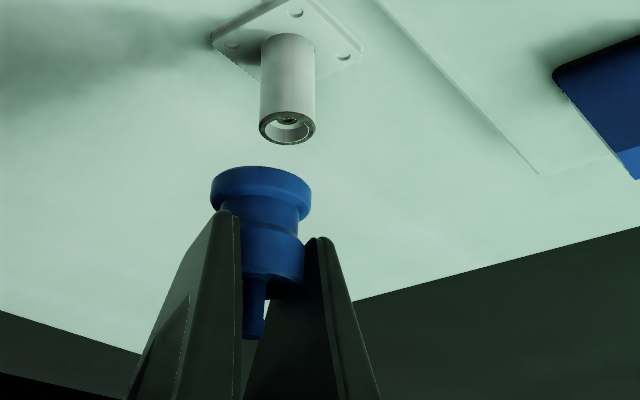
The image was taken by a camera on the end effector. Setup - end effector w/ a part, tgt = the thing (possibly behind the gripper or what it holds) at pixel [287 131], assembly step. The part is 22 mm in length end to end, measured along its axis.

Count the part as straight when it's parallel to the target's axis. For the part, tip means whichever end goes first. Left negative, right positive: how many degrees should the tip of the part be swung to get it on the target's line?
-3°
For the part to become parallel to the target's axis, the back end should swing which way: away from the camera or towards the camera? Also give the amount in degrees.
towards, 4 degrees
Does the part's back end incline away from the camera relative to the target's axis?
yes
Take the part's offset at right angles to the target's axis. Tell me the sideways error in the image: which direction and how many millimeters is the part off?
Left, 3.5 mm
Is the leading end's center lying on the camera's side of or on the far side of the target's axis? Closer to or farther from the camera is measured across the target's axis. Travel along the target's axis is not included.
far side
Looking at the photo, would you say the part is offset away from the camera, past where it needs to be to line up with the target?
Yes
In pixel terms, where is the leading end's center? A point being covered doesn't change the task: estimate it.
(262, 186)
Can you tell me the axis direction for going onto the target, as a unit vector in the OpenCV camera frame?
[-0.01, -0.88, 0.48]
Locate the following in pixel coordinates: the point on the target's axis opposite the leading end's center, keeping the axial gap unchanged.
(286, 178)
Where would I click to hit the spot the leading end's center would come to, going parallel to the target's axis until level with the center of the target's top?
(263, 139)
